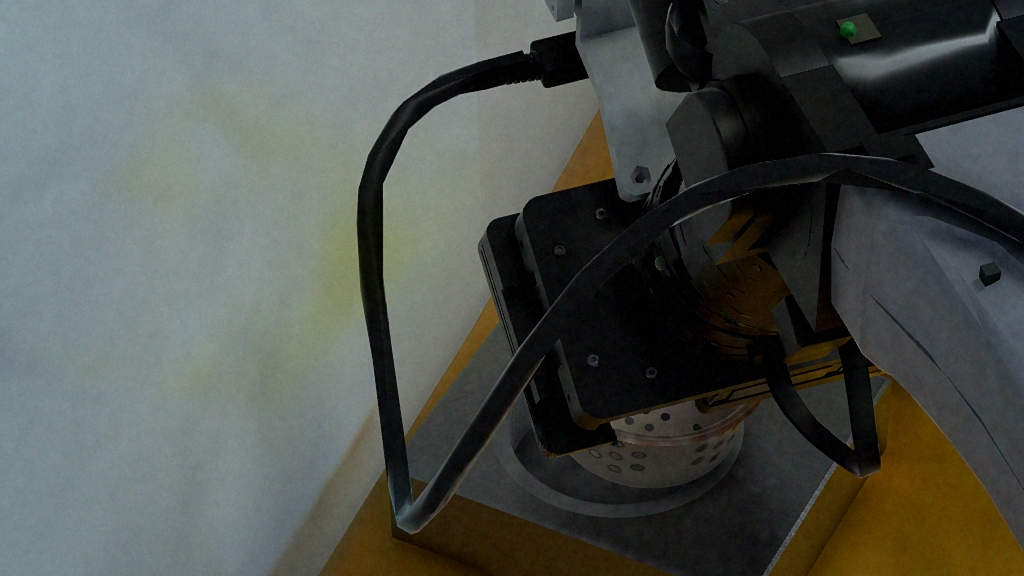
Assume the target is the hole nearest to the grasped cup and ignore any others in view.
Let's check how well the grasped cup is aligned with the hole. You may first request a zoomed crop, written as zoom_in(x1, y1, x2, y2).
zoom_in(320, 76, 820, 576)
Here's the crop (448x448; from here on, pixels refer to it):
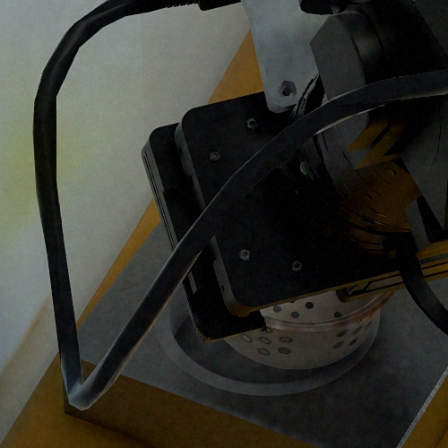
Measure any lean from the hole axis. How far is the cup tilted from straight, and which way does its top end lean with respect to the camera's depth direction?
9.5 degrees, top end toward the camera
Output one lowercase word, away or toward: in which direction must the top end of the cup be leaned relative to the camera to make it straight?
away
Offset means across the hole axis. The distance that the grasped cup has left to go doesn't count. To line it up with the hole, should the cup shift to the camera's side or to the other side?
the camera's side
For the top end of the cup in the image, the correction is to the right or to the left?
left
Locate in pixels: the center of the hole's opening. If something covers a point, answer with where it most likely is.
(266, 312)
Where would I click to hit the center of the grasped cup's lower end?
(291, 300)
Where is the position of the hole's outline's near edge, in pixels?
(265, 384)
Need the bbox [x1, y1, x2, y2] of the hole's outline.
[168, 244, 363, 383]
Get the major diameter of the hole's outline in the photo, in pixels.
196 px
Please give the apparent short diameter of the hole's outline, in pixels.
139 px
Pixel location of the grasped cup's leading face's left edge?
(205, 295)
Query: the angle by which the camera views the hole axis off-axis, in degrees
44.6 degrees
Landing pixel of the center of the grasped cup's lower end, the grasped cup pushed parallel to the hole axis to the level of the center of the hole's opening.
(291, 310)
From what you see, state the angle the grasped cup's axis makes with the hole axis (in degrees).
10.4 degrees
